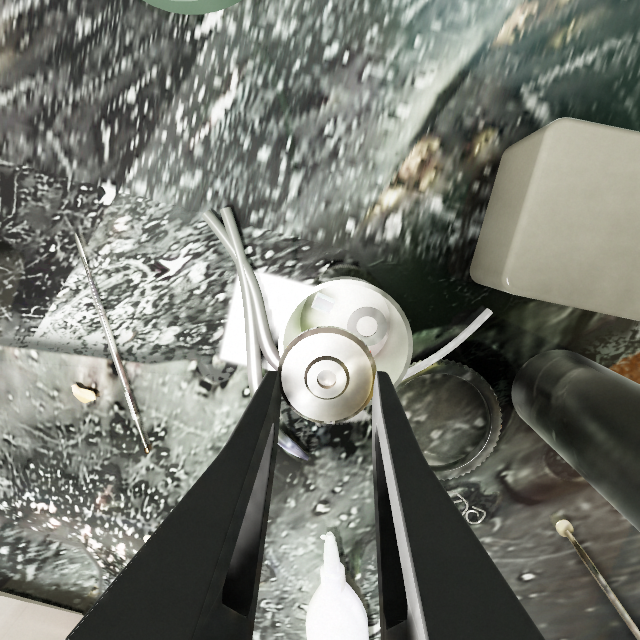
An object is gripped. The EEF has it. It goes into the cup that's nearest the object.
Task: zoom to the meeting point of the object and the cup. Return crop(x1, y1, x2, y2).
crop(150, 150, 450, 450)
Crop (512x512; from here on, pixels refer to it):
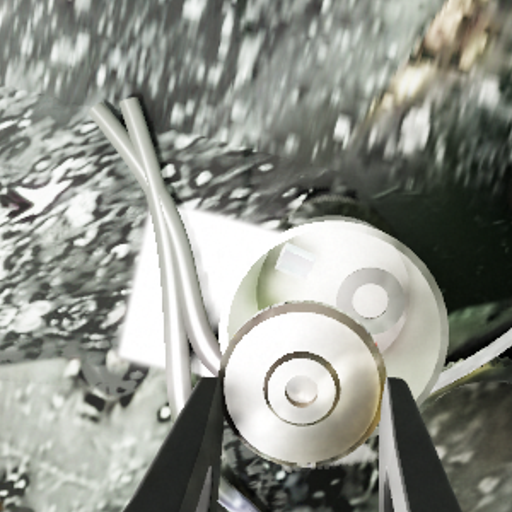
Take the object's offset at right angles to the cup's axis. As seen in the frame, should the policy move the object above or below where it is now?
Below
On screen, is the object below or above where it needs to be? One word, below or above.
above
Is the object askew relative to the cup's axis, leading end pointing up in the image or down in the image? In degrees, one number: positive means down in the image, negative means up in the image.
2
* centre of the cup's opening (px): (333, 335)
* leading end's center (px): (302, 380)
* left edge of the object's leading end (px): (220, 379)
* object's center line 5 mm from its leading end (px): (301, 388)
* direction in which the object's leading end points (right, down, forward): [0.05, -0.16, 0.99]
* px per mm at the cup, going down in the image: 3.7
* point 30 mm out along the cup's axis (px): (333, 370)
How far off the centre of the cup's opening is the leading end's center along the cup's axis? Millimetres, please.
Unclear from nearly end-on: about 38 to 58 mm. A side view would settle it.
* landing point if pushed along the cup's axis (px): (310, 317)
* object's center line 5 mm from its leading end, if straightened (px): (301, 389)
